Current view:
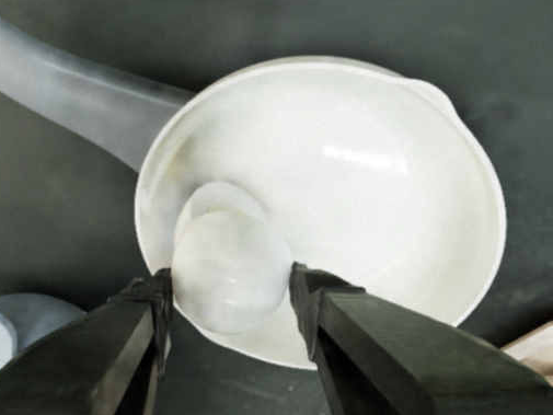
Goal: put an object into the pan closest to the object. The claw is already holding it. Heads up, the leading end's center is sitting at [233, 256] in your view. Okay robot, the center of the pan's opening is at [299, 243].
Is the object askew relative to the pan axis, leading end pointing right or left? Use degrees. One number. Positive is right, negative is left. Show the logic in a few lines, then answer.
Leading end at [233, 256]
20 mm back along its center line: [220, 301]
If it were straight, that would be at [219, 296]
The difference has a component of 2.0 px right
At about 3.41 px/mm, that's 2.0 / 3.41 = 0.6 mm
Its back end leans asin(0.6 / 20) = 2° that way, so its leading end points left
Answer: -2
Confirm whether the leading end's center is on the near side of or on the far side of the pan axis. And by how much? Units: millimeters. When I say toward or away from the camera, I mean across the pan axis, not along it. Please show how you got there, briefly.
Leading end at [233, 256], pan at [299, 243]
Gap along the axis ≈ 7.1 mm
Pushed straight in, it lands at [237, 244]
Its miss has a component of 16.1 px to the far side
Scale that way ≈ 2.43 px/mm
Offset = 16.1 / 2.43 = 6.6 mm
Answer: Far side, 6.6 mm
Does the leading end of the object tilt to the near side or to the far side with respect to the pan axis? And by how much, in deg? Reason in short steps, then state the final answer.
If it were straight, the object would be seen about 38° from end-on
It's seen about 43° from end-on
Its back end leans 43 - 38 = 5° to the far side, so its leading end points to the near side
Answer: Near side, 5°
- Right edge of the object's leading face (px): [290, 270]
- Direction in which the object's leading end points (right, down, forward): [0.24, -0.56, 0.79]
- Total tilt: 6°
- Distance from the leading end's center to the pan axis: 21.0 mm
